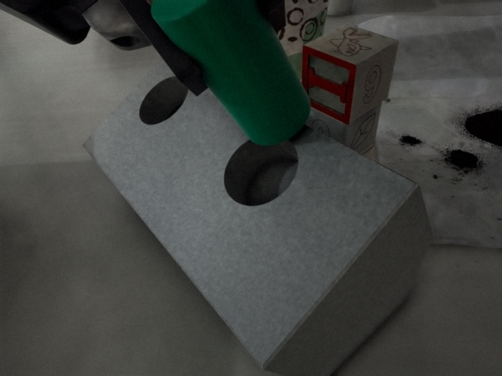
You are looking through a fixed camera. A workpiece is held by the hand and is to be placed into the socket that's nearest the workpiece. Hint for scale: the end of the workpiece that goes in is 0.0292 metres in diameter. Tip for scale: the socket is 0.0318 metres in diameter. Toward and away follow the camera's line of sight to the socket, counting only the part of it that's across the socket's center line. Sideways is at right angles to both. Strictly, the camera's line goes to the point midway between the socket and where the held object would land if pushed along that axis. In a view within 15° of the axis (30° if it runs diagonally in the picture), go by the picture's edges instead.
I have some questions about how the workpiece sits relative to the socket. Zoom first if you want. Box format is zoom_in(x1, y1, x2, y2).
zoom_in(100, 0, 390, 290)
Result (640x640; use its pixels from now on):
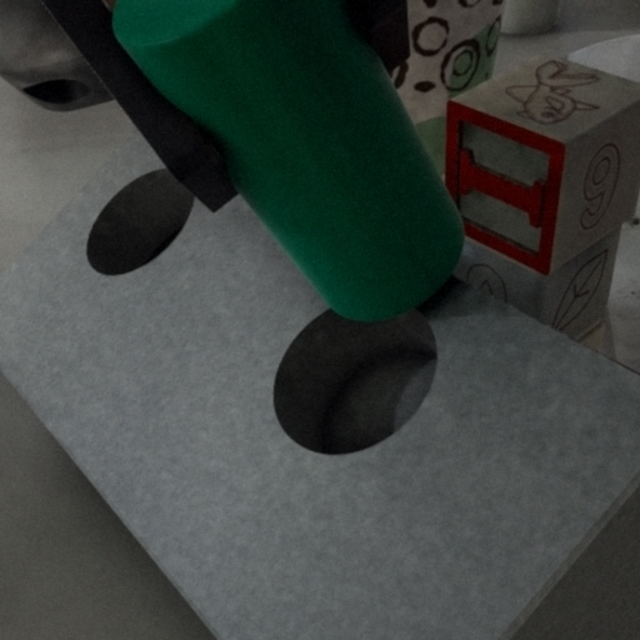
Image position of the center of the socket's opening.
[351, 371]
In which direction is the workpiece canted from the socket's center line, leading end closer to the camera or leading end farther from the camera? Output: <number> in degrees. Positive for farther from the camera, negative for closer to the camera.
-1.2
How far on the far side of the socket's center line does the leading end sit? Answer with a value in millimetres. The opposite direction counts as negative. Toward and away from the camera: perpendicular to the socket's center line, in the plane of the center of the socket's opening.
14.7
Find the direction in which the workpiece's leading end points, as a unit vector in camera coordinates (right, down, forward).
[0.46, 0.48, 0.75]
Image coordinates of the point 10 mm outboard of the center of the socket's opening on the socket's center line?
[324, 341]
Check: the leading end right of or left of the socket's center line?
Right
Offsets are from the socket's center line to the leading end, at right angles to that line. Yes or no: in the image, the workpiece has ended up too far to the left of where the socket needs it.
No
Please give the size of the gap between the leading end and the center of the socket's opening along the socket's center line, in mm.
1.9
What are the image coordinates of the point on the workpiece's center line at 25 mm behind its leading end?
[325, 157]
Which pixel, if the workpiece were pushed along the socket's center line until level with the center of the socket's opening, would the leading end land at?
[394, 262]
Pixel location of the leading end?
[390, 255]
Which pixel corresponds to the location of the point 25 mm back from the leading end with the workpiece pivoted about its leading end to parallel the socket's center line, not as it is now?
[325, 159]
